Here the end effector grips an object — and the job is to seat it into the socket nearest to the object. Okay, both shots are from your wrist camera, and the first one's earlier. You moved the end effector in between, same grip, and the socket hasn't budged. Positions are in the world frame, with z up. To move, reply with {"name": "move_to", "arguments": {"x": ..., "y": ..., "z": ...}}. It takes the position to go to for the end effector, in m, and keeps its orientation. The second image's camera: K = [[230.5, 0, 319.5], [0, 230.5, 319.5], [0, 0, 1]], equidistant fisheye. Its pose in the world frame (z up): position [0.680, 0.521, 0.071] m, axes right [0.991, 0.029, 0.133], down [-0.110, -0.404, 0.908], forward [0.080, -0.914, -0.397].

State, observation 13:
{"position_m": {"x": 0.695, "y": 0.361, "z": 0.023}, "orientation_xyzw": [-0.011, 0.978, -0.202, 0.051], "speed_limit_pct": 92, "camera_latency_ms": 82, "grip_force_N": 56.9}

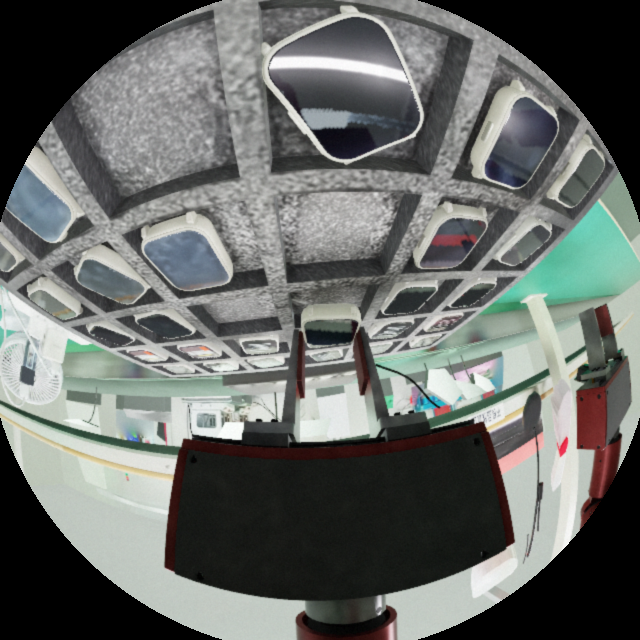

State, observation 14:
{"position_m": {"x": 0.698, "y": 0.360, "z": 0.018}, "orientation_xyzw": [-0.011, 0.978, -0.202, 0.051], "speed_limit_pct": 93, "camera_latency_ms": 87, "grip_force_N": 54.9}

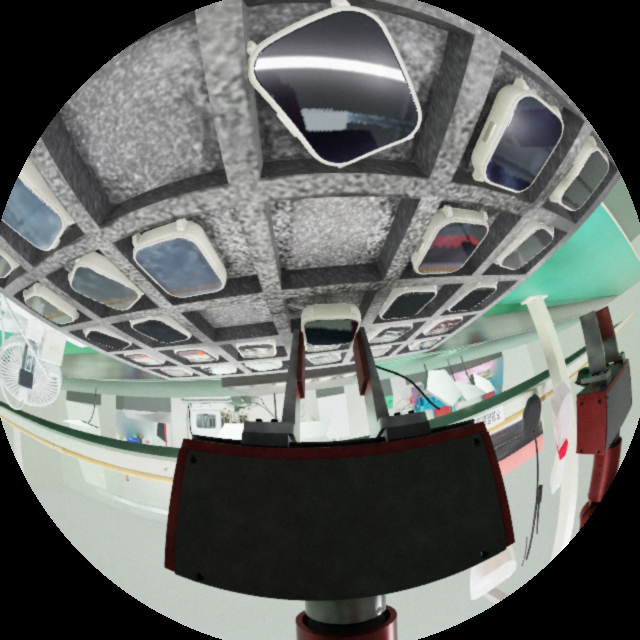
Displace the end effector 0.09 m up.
{"name": "move_to", "arguments": {"x": 0.698, "y": 0.360, "z": 0.108}}
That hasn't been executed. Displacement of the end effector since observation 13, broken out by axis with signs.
{"x": 0.003, "y": -0.001, "z": -0.005}
